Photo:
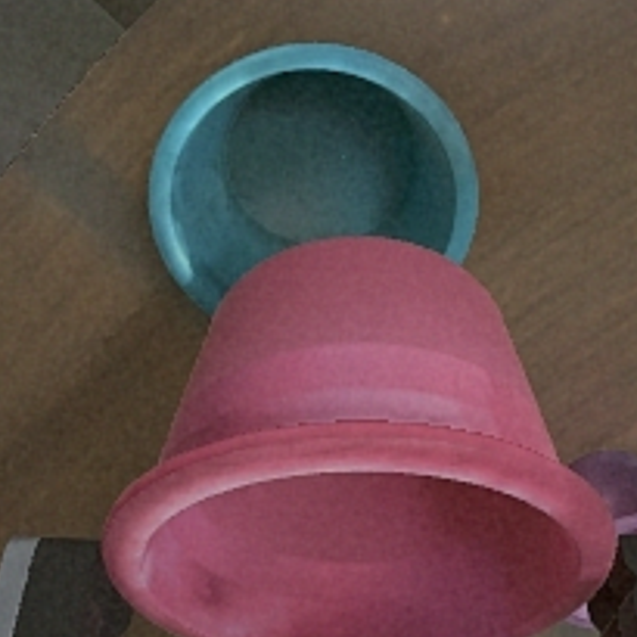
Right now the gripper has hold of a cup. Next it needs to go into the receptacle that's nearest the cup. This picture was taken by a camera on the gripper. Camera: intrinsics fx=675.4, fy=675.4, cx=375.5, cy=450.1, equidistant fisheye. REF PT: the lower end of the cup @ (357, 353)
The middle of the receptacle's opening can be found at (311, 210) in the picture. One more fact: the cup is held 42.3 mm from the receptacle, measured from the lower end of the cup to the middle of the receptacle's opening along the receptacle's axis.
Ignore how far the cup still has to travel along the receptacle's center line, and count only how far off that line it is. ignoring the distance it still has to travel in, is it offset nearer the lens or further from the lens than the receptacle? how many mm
further from the lens, 11 mm

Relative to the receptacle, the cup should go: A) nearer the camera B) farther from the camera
A

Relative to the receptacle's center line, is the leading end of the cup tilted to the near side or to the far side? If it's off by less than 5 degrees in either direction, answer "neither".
near side

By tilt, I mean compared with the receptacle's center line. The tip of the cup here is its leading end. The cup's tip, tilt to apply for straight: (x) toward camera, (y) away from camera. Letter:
y
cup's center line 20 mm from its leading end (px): (358, 443)
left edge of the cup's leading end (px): (210, 349)
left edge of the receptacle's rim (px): (168, 209)
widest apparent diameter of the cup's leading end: 295 px
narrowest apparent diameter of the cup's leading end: 209 px
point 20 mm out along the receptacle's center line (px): (306, 245)
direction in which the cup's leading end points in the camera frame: [-0.02, -0.81, 0.59]
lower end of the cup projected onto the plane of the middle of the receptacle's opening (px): (355, 256)
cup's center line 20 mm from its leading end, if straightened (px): (359, 423)
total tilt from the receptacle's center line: 13 degrees
